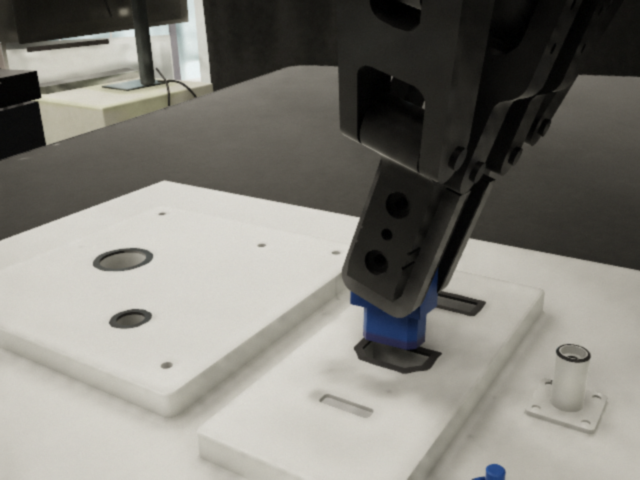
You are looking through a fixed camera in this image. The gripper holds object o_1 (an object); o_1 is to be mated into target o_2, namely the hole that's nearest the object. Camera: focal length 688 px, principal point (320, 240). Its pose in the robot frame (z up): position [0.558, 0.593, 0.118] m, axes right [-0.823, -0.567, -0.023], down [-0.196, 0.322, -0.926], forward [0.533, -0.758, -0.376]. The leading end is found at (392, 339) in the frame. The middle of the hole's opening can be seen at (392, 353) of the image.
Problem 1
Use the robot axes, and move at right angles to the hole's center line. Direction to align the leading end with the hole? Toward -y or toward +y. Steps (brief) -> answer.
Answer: Move to the right ≈ 0.3 mm, along [-0.88, -0.48, 0.00]
Move away from the viewer ≈ -3.0 mm, along [0.48, -0.88, 0.00]
y: 0.3 × -0.48 + -3.0 × -0.88 = 2.5 mm
Final answer: +y
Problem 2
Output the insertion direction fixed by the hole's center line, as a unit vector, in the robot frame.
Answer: [0.00, 0.00, -1.00]
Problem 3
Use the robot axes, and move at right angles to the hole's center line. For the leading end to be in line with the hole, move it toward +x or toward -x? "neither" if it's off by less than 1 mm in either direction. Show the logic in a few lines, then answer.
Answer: Move to the right ≈ 0.3 mm, along [-0.88, -0.48, 0.00]
Move away from the viewer ≈ -3.0 mm, along [0.48, -0.88, 0.00]
x: 0.3 × -0.88 + -3.0 × 0.48 = -1.7 mm
Final answer: -x
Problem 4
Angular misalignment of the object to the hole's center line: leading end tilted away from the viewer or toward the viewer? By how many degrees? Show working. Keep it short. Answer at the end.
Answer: If it were straight, the object would be seen about 60° from end-on
It's seen about 66° from end-on
Its upper end leans 66 - 60 = 6° away from the viewer, so its leading end points toward the viewer
Final answer: 6 degrees toward
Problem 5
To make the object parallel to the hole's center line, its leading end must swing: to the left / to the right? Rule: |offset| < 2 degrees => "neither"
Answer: neither
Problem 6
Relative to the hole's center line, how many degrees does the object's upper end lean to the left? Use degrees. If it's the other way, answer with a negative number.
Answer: -1
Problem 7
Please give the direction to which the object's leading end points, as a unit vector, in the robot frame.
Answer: [-0.04, 0.11, -0.99]
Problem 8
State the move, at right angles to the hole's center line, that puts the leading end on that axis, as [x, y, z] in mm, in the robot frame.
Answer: [-1.7, 2.5, 0.0]
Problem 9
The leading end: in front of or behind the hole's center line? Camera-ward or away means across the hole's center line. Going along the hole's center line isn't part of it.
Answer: behind
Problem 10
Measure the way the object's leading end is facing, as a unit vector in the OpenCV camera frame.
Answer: [0.00, 0.96, 0.27]
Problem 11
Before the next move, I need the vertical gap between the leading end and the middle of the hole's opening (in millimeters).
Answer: 2.7
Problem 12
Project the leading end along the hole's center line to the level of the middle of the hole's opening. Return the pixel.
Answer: (391, 348)
